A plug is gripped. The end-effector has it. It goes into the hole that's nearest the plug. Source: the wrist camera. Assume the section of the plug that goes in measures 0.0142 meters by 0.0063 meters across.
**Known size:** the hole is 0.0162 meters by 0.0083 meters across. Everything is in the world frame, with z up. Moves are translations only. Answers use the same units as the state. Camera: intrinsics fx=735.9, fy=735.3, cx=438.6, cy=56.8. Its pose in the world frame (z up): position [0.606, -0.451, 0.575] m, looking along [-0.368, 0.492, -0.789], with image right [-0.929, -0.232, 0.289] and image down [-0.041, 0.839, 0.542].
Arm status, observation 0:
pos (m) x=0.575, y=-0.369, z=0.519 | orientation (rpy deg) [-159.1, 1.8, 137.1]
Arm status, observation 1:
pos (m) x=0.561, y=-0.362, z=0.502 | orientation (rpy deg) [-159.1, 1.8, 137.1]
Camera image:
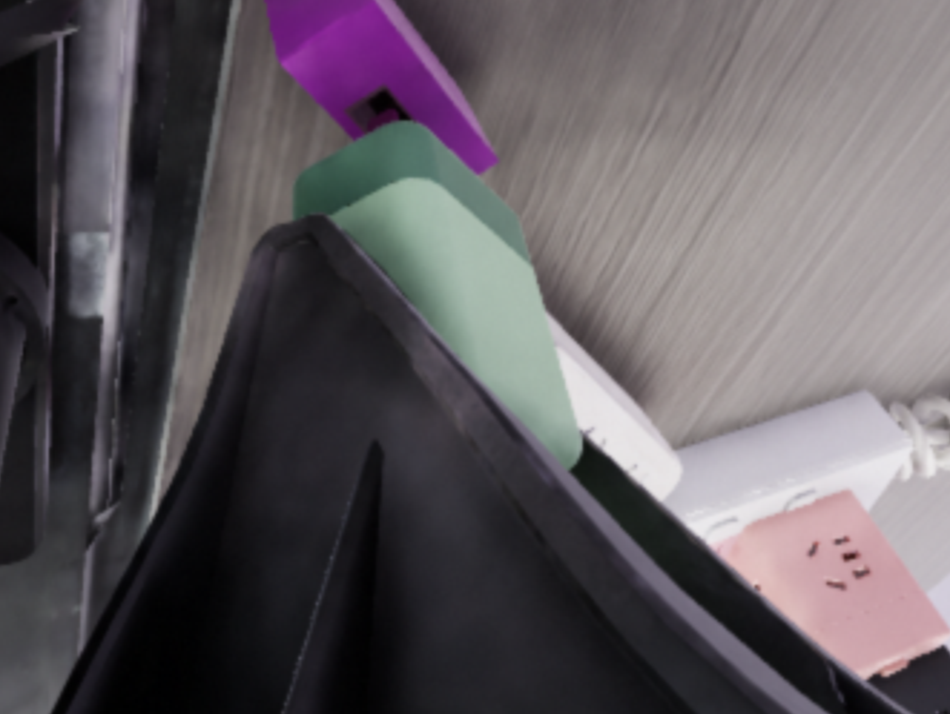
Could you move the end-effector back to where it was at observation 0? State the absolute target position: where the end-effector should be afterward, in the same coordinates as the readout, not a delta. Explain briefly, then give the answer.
Now at x=0.561, y=-0.362, z=0.502
Move by x=0.014, y=-0.007, z=0.017
x: 0.561 + 0.014 = 0.575
y: -0.362 - 0.007 = -0.369
z: 0.502 + 0.017 = 0.519
So: x=0.575, y=-0.369, z=0.519
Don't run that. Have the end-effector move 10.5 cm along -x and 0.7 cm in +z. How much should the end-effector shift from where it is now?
x=-0.105, y=0.000, z=0.007
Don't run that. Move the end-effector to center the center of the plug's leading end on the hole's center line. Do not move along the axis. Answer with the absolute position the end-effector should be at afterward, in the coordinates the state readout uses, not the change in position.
x=0.562, y=-0.361, z=0.502
